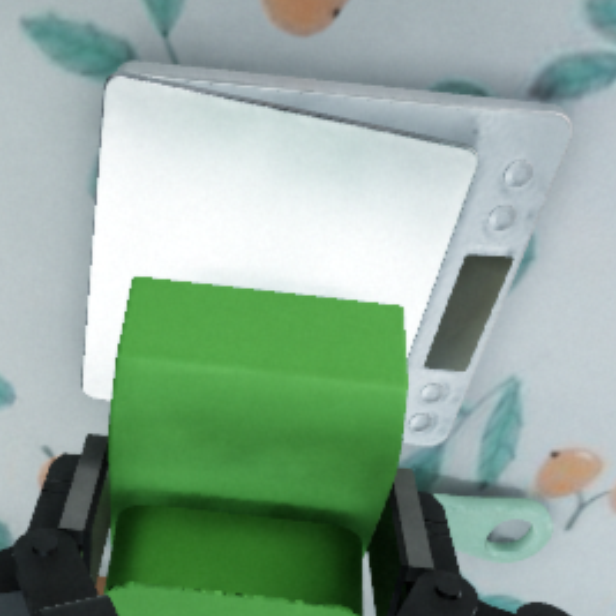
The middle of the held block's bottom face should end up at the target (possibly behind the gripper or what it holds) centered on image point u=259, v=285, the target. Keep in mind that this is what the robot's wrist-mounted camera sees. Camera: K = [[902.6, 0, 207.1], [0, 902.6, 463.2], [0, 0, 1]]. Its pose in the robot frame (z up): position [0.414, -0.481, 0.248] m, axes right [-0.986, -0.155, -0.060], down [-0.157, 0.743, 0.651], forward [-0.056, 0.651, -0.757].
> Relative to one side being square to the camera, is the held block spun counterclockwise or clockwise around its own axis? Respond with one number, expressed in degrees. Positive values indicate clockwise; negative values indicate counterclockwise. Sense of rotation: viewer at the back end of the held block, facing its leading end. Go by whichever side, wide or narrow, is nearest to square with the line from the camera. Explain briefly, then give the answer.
Across its leading end, its midline runs from [131, 368] to [375, 395]
Square to the camera, that would run from [132, 373] to [376, 391]
So it's rolled about 3° clockwise
=> 3
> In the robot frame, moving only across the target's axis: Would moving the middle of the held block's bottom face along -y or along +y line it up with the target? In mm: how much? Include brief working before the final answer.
Move right ≈ 0.6 mm, along [-0.99, -0.16, 0.00]
Move farther from the camera ≈ -4.7 mm, along [-0.16, 0.99, 0.00]
y: 0.6 × -0.16 + -4.7 × 0.99 = -4.7 mm
=> 4.7 mm -y
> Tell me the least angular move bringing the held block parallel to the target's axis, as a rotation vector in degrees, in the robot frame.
[12, 0, 0]
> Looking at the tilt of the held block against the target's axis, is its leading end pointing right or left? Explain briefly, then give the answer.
Leading end at [253, 382]
50 mm back along its center line: [240, 550]
If it were straight, that would be at [248, 519]
The difference has a component of 7.2 px left
At about 4.64 px/mm, that's 7.2 / 4.64 = 1.6 mm
Its back end leans asin(1.6 / 50) = 2° that way, so its leading end points right
=> right
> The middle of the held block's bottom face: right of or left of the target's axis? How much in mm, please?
0.6 mm left
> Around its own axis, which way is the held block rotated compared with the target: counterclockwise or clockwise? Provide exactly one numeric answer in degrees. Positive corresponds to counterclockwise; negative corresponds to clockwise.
4
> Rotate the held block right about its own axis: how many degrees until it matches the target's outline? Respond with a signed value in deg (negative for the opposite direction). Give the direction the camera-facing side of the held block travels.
4
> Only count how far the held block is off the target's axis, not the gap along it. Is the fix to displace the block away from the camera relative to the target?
No
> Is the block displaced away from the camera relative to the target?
Yes
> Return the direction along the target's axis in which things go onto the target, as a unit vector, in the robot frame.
[0.00, 0.00, -1.00]
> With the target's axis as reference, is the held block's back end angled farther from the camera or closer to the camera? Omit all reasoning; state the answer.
farther
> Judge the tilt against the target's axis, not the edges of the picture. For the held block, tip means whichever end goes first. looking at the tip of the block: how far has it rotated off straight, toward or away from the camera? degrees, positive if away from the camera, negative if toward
-12°
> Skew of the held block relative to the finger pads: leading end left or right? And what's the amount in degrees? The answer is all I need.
0°
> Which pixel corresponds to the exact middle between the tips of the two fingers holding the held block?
[244, 485]
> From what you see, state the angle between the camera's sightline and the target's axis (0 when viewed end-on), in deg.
29
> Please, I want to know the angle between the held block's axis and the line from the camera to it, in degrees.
48
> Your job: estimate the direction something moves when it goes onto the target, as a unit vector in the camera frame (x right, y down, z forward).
[0.06, -0.65, 0.76]
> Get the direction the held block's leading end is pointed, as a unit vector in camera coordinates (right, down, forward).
[0.09, -0.79, 0.60]
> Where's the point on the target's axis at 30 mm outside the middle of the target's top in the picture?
[257, 343]
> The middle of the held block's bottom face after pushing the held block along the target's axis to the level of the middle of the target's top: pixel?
[256, 299]
